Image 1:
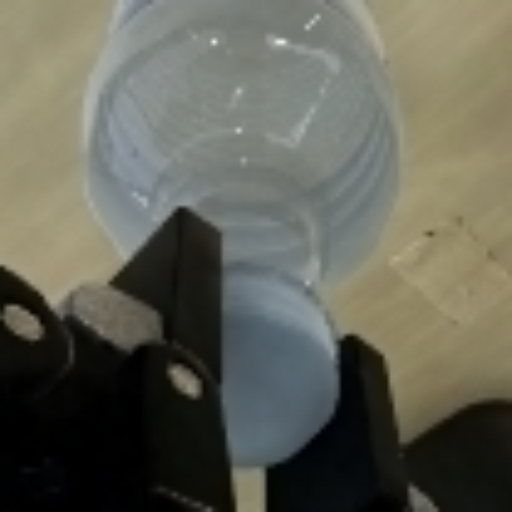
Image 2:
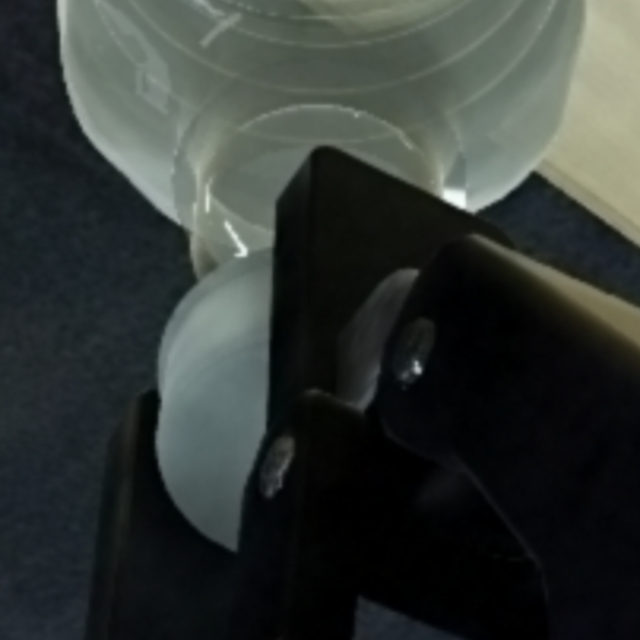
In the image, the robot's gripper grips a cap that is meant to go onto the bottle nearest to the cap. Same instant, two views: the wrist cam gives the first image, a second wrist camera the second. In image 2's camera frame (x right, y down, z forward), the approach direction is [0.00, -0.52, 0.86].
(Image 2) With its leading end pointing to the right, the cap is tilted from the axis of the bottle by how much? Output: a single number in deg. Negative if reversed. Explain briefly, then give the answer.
Leading end at (318, 374)
10 mm back along its center line: (312, 445)
If it were straight, that would be at (317, 449)
The difference has a component of 5.5 px to the left
At about 11.49 px/mm, that's 5.5 / 11.49 = 0.5 mm
Its rear end leans asin(0.5 / 10) = 3° that way, so its leading end points to the right
Answer: 3
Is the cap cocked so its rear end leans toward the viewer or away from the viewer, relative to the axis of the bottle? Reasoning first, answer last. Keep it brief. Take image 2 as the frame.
If it were straight, the cap would be seen about 40° from end-on
It's seen about 38° from end-on
Its rear end leans 40 - 38 = 2° toward the viewer, so its leading end points away from the viewer
Answer: Toward
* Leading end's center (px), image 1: (239, 350)
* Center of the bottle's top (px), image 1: (241, 260)
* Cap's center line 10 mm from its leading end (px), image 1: (242, 388)
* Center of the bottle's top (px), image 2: (318, 208)
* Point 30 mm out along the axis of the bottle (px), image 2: (315, 404)
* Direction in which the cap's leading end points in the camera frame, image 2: [0.05, -0.48, 0.88]
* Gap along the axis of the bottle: 26.0 mm
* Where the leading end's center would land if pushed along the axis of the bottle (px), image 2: (321, 207)
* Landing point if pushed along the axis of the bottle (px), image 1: (241, 261)
